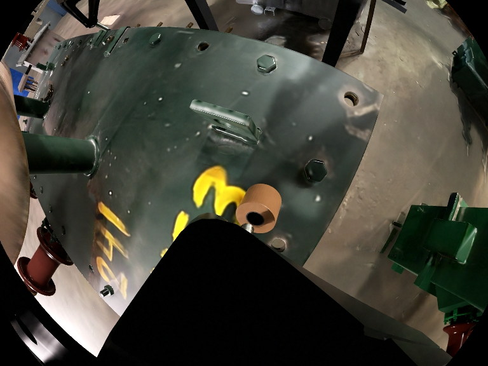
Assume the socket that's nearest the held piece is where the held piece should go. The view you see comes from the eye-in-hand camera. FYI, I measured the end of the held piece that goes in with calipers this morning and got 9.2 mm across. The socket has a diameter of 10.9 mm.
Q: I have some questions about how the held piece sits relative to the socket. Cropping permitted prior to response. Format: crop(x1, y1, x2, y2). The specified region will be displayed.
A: crop(210, 180, 310, 280)
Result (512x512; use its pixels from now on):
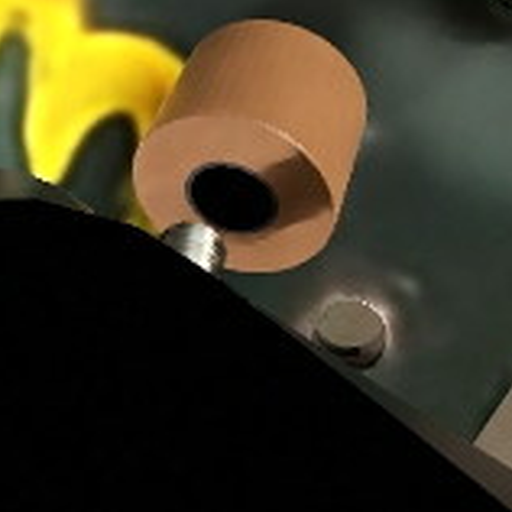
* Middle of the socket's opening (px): (231, 199)
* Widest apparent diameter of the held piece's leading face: 71 px
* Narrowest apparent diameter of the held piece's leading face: 61 px
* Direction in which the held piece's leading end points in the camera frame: [0.11, -0.27, 0.96]
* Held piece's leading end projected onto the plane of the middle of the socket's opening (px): (200, 228)

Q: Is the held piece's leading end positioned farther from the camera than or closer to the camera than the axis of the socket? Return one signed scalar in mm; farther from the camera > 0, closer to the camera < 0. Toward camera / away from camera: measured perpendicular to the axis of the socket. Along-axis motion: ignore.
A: 8

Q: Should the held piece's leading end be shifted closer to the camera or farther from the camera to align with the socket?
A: Closer

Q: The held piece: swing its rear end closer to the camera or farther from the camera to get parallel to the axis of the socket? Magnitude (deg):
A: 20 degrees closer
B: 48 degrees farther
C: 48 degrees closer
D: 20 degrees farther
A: D

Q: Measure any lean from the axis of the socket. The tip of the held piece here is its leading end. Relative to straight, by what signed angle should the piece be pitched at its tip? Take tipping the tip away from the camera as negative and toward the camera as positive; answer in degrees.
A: +20°

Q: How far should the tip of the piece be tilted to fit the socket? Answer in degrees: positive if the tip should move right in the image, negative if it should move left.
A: +7°

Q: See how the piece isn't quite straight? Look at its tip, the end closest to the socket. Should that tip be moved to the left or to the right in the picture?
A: Right
